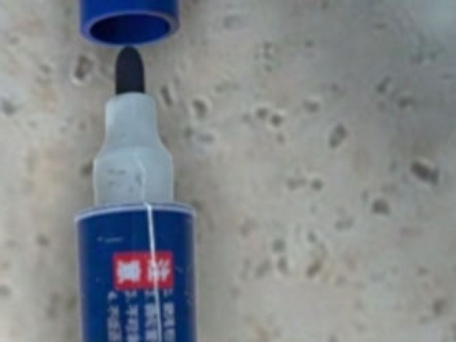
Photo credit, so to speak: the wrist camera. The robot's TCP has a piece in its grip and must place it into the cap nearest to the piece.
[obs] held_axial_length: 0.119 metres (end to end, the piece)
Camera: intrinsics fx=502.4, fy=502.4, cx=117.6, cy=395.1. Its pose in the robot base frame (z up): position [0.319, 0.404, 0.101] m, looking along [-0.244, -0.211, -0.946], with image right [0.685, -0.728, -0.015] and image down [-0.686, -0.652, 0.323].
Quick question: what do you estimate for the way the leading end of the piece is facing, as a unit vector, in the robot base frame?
[0.69, 0.71, -0.17]
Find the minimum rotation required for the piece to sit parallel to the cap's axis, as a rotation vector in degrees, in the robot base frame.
[7, -7, 0]
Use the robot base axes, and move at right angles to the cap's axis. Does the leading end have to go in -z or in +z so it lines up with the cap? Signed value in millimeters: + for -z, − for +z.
5.0
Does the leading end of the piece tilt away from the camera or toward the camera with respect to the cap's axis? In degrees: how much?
away, 9.6°
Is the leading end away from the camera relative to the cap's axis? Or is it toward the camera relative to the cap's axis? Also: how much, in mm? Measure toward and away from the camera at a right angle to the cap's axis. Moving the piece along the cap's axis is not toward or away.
toward, 5.0 mm
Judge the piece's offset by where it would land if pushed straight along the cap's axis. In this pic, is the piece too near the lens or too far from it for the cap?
Too near
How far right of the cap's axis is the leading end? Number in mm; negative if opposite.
-0.3
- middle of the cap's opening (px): [129, 30]
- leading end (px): [128, 46]
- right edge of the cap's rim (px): [170, 28]
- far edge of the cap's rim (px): [130, 44]
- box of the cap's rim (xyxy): [89, 13, 170, 44]
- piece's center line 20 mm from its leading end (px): [133, 189]
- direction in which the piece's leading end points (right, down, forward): [-0.04, -0.99, -0.15]
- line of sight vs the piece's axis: 64.1°
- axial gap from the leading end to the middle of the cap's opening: 3.6 mm
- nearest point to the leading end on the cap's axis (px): [130, 57]
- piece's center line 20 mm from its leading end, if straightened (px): [132, 192]
